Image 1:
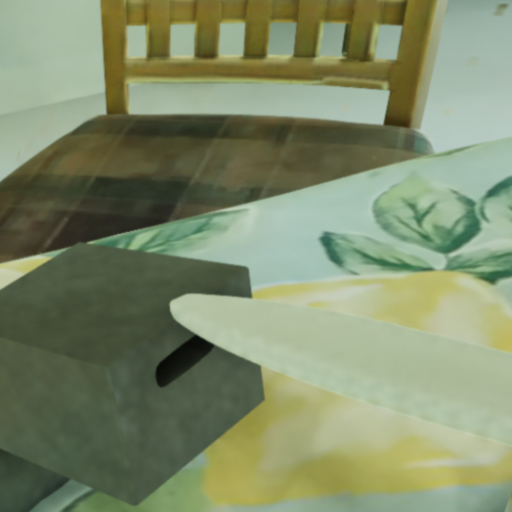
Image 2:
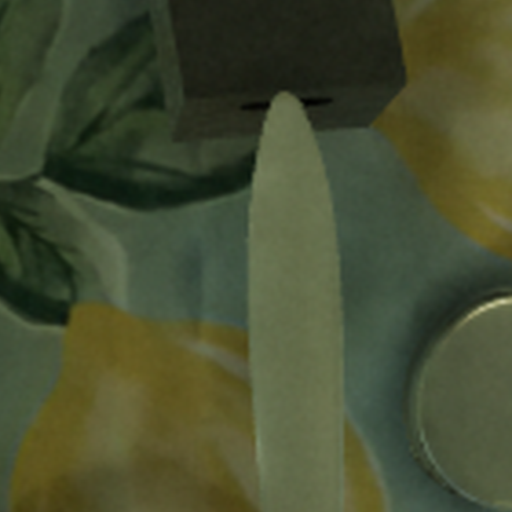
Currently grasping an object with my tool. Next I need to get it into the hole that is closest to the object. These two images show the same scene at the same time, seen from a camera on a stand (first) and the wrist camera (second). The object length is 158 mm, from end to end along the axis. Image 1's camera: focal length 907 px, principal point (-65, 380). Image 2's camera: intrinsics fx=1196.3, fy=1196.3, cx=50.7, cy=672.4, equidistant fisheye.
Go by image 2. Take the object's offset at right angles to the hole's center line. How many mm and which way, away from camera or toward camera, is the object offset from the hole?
9.9 mm toward the camera.
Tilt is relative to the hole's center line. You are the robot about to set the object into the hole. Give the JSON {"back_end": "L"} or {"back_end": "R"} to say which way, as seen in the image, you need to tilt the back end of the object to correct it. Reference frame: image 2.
{"back_end": "R"}
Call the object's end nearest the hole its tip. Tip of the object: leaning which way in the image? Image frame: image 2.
Right
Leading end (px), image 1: (173, 303)
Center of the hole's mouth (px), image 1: (186, 356)
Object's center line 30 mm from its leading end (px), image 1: (376, 362)
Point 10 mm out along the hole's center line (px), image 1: (246, 371)
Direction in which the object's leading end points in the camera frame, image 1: [-0.53, -0.28, 0.80]
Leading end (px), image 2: (284, 92)
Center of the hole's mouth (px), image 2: (285, 104)
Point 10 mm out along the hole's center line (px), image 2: (296, 171)
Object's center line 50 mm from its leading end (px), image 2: (299, 465)
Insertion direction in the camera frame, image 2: [-0.13, -0.98, -0.17]
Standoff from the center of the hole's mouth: 1.1 mm
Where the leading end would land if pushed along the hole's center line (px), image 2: (283, 84)
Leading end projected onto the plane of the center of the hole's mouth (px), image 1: (166, 302)
